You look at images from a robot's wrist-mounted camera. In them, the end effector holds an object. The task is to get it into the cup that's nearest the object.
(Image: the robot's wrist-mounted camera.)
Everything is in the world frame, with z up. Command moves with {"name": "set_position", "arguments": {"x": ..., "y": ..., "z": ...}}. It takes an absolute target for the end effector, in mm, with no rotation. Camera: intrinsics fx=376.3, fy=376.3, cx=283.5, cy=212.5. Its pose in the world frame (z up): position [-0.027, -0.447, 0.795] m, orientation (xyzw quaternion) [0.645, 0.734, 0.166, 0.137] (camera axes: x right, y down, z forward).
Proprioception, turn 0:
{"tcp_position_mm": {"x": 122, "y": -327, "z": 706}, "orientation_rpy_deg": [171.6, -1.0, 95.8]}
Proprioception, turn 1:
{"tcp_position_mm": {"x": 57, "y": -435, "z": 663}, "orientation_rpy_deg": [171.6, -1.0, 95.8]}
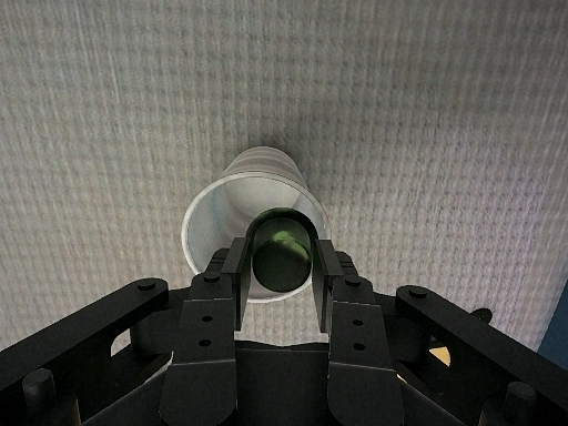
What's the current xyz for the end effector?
{"x": 57, "y": -435, "z": 663}
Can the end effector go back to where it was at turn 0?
{"name": "set_position", "arguments": {"x": 122, "y": -327, "z": 706}}
